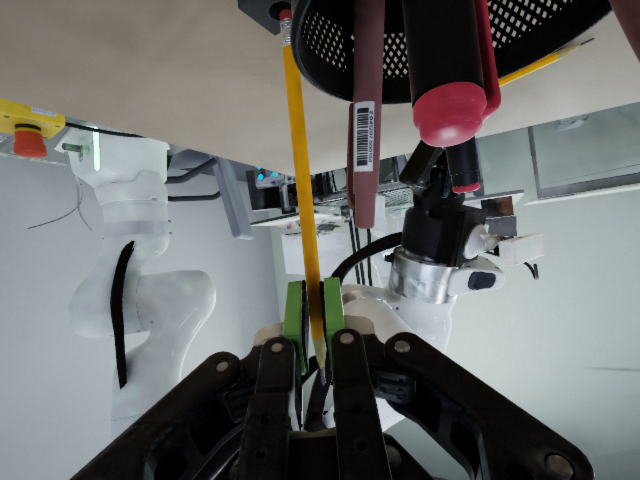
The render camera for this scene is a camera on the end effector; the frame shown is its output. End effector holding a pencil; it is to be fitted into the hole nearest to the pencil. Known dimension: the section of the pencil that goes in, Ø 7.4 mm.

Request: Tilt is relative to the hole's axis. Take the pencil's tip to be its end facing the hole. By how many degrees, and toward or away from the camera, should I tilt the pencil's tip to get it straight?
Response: 4.1 degrees, away from the camera.
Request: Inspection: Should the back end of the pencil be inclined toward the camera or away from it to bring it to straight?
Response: The back end should be inclined 4.1° toward the camera.
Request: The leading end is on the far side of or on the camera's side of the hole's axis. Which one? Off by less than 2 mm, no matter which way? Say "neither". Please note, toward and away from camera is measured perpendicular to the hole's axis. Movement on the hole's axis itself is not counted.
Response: neither
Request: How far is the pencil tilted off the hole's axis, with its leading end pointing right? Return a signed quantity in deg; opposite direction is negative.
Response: 0.6
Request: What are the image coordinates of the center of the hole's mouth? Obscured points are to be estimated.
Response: (281, 11)
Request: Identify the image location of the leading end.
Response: (286, 13)
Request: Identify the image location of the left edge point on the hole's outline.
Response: (268, 12)
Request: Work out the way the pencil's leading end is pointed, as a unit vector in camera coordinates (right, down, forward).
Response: [-0.10, -0.99, -0.06]
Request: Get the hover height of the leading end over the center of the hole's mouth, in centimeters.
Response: 0.15 cm
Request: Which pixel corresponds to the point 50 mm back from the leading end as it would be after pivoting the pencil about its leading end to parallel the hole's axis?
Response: (297, 116)
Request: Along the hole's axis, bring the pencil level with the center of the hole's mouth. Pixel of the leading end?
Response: (286, 9)
